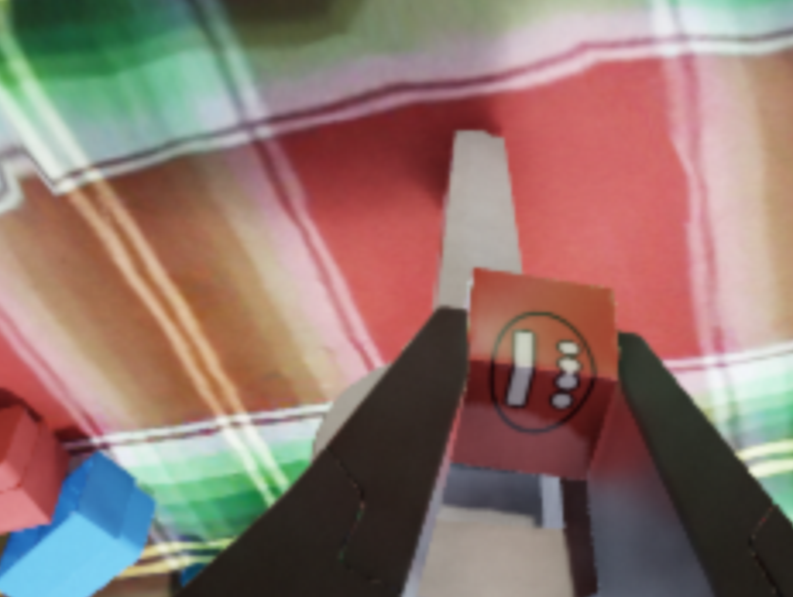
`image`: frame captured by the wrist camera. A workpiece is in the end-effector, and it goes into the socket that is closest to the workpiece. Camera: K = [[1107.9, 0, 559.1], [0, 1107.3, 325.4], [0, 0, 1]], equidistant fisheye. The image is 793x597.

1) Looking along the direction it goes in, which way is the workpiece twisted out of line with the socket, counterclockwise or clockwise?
It's twisted 3° clockwise out of line.

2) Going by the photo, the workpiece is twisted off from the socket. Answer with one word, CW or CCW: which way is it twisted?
CW

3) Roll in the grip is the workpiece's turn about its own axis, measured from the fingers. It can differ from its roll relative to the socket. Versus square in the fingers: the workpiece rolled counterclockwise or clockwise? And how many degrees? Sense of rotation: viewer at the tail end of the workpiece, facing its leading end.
0°

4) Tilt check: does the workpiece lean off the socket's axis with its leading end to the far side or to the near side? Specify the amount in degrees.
1° to the near side

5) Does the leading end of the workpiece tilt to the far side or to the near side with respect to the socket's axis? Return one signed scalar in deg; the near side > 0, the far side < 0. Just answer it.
+1

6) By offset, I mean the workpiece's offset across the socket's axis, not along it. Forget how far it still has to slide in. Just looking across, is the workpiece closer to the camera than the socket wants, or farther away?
farther away

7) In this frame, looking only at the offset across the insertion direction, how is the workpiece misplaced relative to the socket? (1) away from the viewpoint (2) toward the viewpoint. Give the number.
1

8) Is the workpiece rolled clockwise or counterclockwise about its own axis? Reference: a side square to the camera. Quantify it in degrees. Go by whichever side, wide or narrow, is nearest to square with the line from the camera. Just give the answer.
9° counterclockwise

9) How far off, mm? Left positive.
-2.3 mm

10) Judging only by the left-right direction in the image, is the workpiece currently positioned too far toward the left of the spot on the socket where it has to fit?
No
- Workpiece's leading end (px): [518, 424]
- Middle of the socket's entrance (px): [488, 469]
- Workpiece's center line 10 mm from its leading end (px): [532, 366]
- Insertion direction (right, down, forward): [-0.20, 0.74, 0.64]
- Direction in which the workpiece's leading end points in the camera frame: [-0.20, 0.75, 0.63]
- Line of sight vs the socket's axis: 42°
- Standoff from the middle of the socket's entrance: 5.0 mm
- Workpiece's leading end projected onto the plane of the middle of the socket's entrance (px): [511, 450]
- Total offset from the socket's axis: 4.7 mm
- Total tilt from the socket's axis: 1°
